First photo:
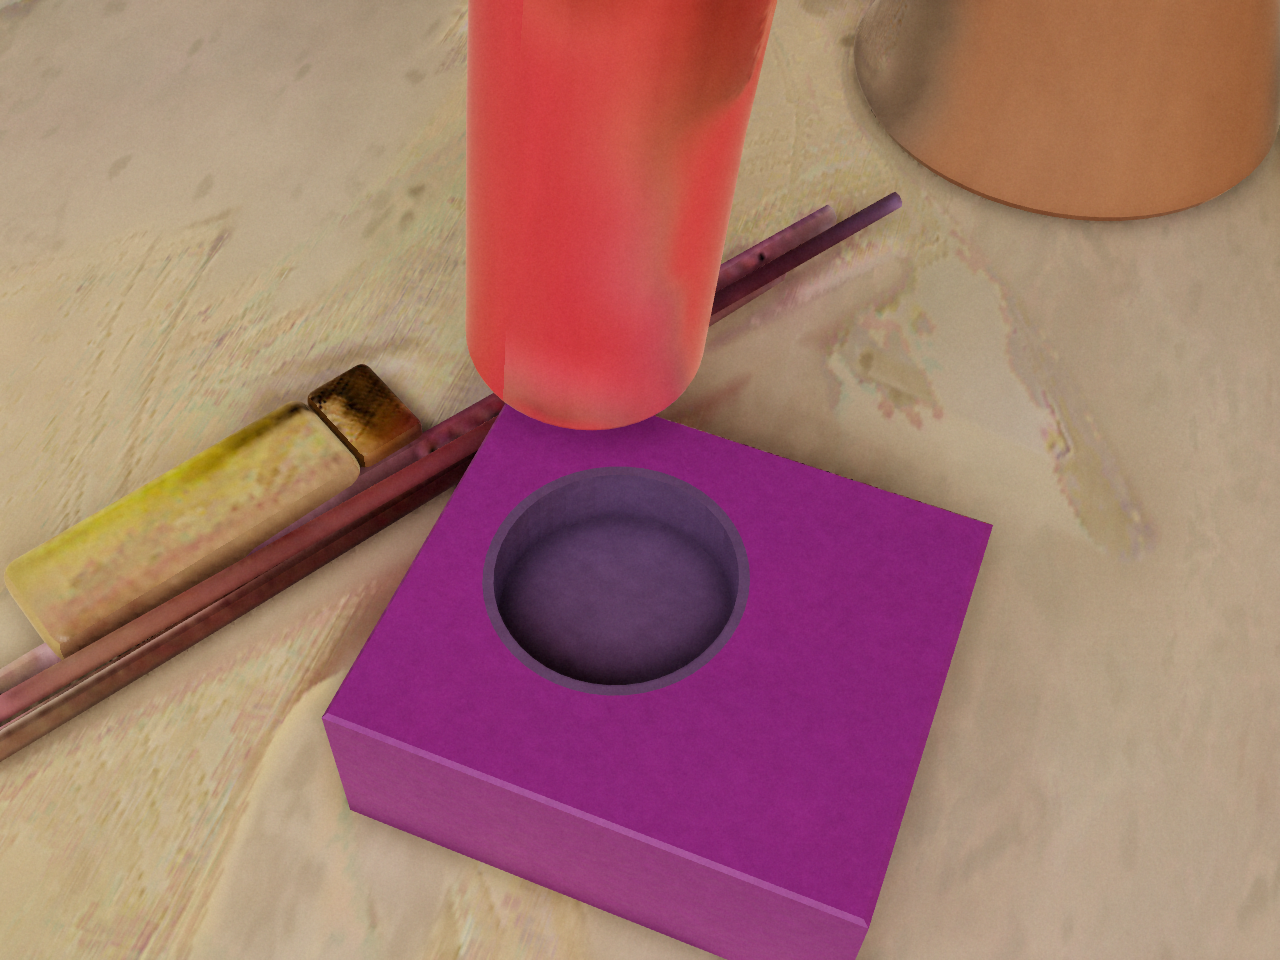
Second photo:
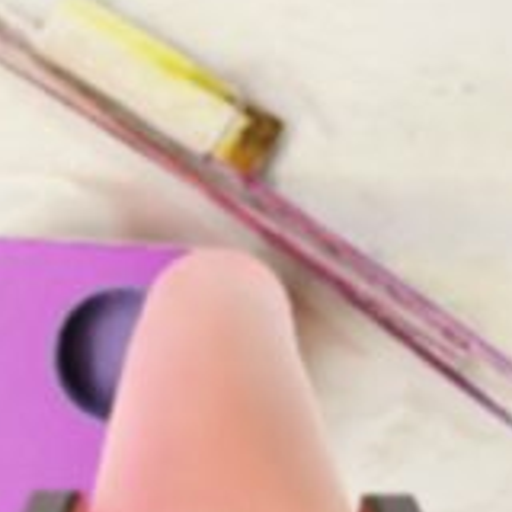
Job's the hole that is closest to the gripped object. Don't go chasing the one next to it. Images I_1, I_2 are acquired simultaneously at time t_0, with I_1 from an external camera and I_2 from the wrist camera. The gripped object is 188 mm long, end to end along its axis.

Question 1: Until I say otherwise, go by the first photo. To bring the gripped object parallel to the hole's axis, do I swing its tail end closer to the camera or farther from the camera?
farther
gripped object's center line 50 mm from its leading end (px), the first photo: (617, 83)
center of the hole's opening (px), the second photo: (124, 357)

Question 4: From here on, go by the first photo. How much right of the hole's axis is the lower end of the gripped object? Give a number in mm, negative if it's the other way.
-5.2

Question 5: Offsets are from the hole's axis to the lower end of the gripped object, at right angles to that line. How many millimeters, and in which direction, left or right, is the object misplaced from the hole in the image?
5.2 mm, left
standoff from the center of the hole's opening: 23.5 mm
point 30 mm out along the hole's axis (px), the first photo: (620, 458)
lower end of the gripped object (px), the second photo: (217, 318)
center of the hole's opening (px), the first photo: (617, 574)

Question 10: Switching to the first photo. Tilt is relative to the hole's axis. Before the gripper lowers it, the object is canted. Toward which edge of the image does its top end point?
Right
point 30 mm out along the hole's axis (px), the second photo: (116, 375)

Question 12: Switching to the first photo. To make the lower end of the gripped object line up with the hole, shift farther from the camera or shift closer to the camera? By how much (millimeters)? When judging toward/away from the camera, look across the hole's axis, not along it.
closer, 28.2 mm
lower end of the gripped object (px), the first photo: (586, 337)
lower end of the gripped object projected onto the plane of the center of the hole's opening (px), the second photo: (216, 308)
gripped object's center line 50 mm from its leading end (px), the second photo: (220, 366)
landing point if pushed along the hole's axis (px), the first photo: (586, 431)
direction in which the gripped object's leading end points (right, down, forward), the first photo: [-0.11, 0.56, 0.82]

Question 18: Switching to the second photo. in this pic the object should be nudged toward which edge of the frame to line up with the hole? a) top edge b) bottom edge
b

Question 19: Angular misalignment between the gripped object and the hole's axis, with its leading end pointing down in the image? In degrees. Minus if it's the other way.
-5.1
